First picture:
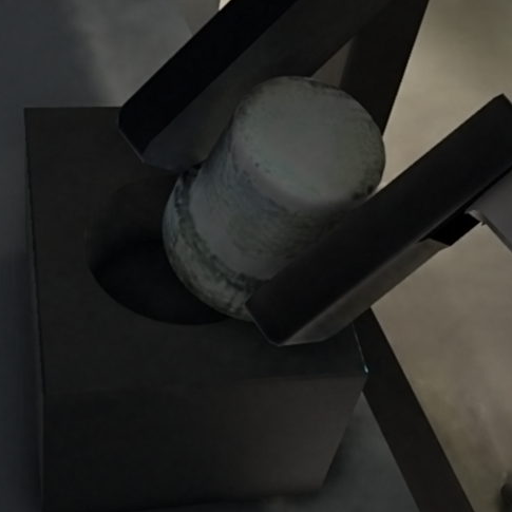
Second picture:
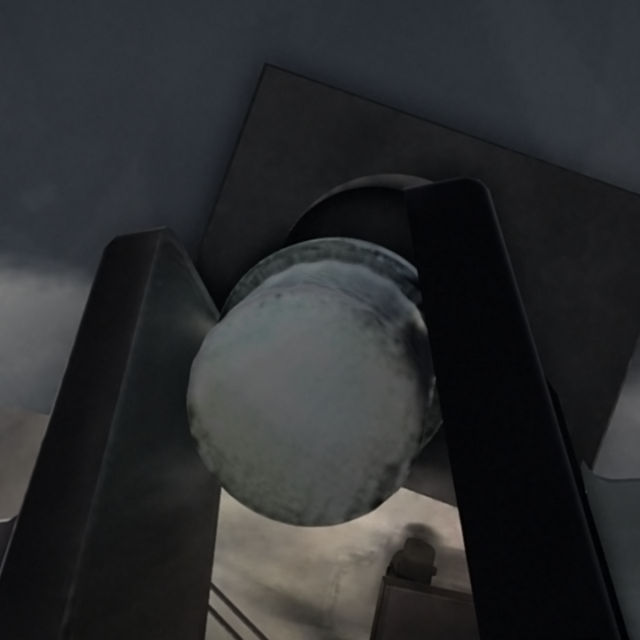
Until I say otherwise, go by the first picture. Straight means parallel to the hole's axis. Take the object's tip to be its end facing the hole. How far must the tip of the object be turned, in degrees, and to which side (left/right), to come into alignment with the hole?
10 degrees, right
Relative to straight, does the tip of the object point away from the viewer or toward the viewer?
away
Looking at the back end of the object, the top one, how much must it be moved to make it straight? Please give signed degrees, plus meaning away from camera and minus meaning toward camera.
+7°
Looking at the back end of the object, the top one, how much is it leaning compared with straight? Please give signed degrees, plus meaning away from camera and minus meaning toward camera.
-7°
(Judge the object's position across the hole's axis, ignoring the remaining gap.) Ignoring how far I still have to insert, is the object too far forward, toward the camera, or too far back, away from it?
It's too far forward.
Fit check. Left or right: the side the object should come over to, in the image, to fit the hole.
Left
